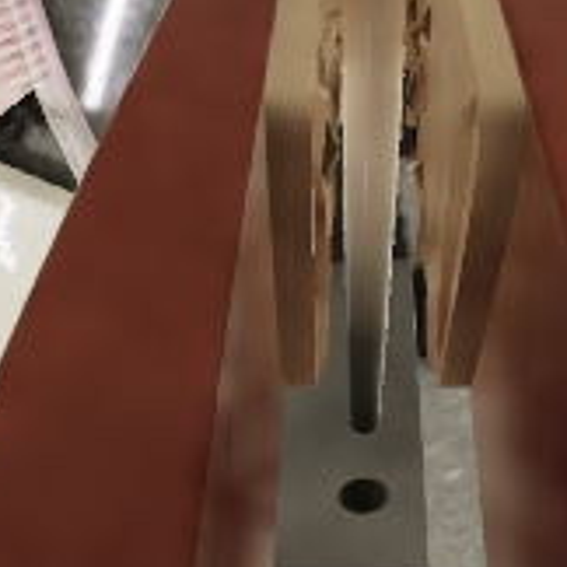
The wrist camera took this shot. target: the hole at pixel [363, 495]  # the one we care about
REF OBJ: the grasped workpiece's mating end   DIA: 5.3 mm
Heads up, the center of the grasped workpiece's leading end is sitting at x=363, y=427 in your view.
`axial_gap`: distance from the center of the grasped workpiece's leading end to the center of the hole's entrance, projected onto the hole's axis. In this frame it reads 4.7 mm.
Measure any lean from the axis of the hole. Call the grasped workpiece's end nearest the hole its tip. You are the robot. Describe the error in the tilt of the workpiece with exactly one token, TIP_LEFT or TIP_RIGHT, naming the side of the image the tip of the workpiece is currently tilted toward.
TIP_LEFT
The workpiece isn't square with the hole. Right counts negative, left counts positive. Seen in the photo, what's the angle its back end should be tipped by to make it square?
4°
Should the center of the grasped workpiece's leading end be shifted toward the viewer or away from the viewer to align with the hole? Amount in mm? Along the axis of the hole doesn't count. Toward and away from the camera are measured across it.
9.2 mm toward
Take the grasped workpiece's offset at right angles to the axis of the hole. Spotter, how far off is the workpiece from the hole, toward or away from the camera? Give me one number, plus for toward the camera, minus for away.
-9.2 mm
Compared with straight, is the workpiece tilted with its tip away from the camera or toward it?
It's tilted with its tip away from the camera.
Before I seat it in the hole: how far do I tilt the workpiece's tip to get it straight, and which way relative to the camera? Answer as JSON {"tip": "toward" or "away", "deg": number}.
{"tip": "toward", "deg": 14}
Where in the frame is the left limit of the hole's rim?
x=338, y=497
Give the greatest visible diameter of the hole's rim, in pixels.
51
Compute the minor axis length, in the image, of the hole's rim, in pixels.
35
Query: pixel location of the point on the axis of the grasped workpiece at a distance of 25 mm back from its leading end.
x=367, y=312
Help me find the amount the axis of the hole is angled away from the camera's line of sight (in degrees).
43
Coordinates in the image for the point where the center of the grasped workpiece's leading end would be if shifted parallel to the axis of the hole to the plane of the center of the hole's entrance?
x=366, y=450
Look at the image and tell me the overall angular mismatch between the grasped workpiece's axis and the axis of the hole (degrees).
14
